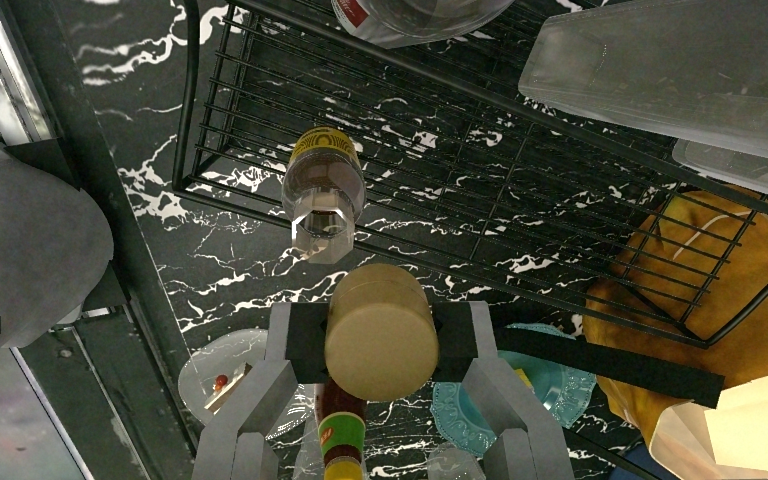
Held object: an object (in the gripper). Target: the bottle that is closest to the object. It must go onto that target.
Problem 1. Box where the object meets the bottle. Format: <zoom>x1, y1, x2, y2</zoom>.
<zoom>250, 200, 520, 470</zoom>
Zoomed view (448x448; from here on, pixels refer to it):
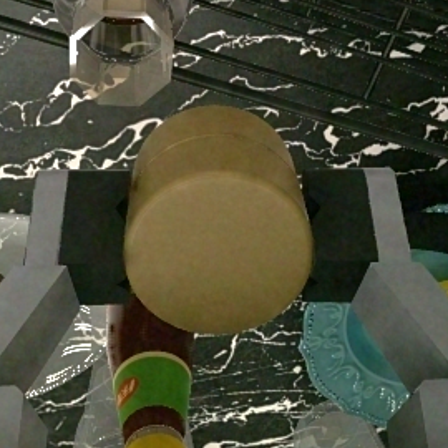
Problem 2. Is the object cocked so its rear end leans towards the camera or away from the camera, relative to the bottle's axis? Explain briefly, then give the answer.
If it were straight, the object would be seen about 31° from end-on
It's seen about 27° from end-on
Its rear end leans 31 - 27 = 4° towards the camera, so its leading end points away from the camera
So: Towards
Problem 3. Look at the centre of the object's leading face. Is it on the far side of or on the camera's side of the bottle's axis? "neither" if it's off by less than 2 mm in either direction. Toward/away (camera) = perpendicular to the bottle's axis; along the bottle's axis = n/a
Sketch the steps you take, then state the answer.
Leading end at [213, 178], bottle at [121, 59]
Gap along the axis ≈ 36.5 mm
Pushed straight on, it lands at [196, 97]
Its miss has a component of 45.0 px away from the camera
Scale that way ≈ 4.1 px/mm
Offset = 45.0 / 4.1 = 11.0 mm
So: Far side
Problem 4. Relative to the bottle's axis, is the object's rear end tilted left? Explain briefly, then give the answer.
Leading end at [213, 178]
20 mm back along its center line: [217, 236]
If it were straight, that would be at [226, 242]
The difference has a component of 8.2 px left
At about 6.3 px/mm, that's 8.2 / 6.3 = 1.3 mm
Its rear end leans asin(1.3 / 20) = 4° that way, so its leading end points right
So: Yes
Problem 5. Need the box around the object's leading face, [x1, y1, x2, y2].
[133, 104, 293, 248]
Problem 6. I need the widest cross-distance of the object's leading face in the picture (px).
161
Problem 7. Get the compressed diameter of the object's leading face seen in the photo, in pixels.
144
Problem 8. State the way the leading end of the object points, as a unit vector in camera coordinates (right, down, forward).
[-0.05, -0.32, 0.95]
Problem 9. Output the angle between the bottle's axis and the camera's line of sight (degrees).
21
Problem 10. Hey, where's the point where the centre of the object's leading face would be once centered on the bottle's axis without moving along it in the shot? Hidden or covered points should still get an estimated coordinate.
[119, 134]
